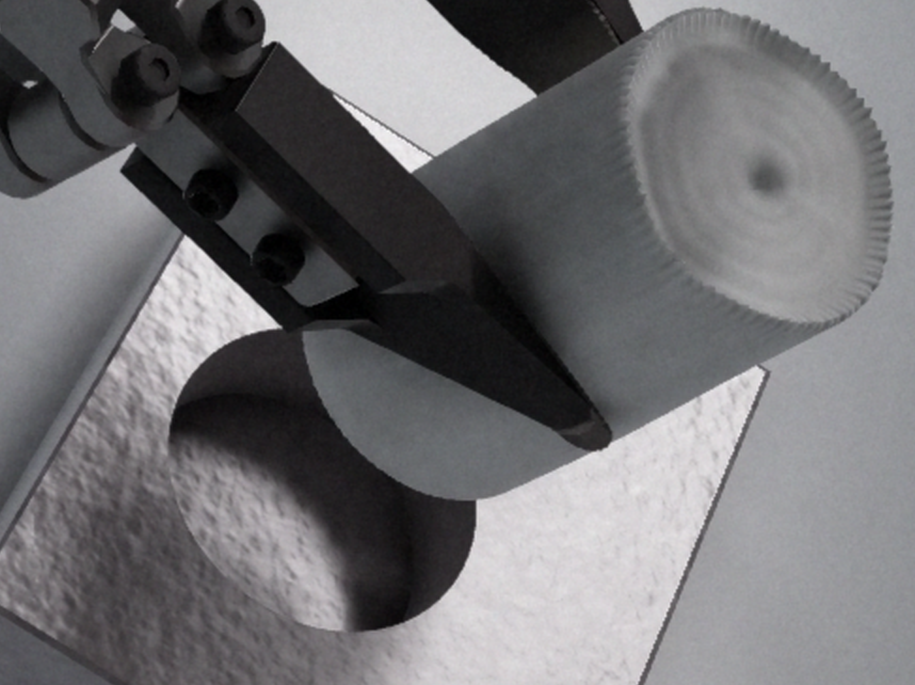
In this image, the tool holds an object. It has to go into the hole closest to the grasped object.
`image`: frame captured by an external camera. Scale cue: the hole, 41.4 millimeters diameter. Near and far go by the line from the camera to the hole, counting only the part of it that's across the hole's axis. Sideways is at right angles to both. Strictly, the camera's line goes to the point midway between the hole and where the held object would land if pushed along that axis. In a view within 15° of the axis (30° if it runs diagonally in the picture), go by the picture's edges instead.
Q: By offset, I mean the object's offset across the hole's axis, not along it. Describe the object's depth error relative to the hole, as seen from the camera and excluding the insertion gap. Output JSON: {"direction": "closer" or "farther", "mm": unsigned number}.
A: {"direction": "farther", "mm": 10.4}
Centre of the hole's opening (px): (324, 476)
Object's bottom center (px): (426, 353)
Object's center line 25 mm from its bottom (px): (550, 283)
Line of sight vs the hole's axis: 34°
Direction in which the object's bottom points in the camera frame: [-0.54, 0.36, 0.76]

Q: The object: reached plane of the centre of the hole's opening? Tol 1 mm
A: No
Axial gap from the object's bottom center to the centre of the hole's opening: 18.7 mm
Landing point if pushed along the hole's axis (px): (365, 418)
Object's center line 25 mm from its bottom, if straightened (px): (515, 258)
